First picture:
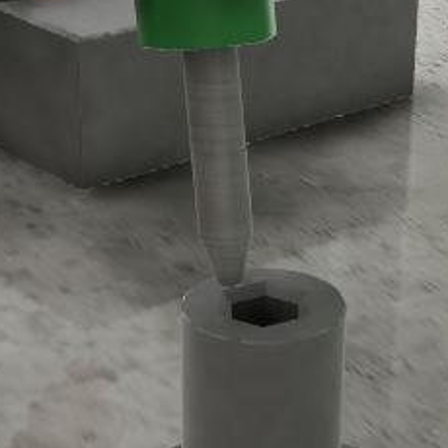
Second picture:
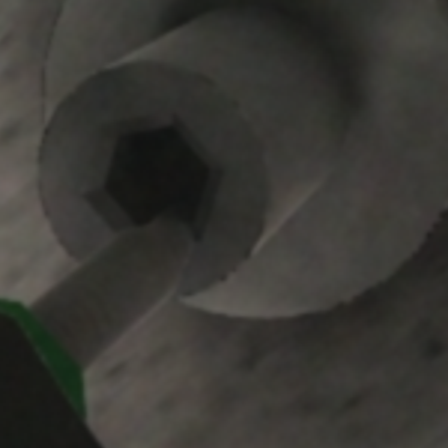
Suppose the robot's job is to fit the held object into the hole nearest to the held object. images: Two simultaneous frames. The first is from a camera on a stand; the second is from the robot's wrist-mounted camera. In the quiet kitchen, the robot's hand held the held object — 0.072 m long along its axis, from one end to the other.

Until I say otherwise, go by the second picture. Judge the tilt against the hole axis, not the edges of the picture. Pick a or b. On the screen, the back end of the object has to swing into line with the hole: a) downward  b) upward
b

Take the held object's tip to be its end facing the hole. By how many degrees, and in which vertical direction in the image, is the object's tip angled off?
9° up

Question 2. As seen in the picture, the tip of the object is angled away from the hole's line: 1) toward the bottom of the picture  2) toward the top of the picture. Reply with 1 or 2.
2

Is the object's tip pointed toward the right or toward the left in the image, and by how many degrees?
Toward the right, 9°

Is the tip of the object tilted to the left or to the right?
The tip is tilted to the right.

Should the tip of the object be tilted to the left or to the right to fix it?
The tip should be tilted to the left.

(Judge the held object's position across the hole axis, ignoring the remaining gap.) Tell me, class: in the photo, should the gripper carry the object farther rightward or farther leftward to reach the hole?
It should carry it farther leftward.

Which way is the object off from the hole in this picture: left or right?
right

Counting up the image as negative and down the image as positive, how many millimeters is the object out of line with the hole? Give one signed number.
+3.5 mm
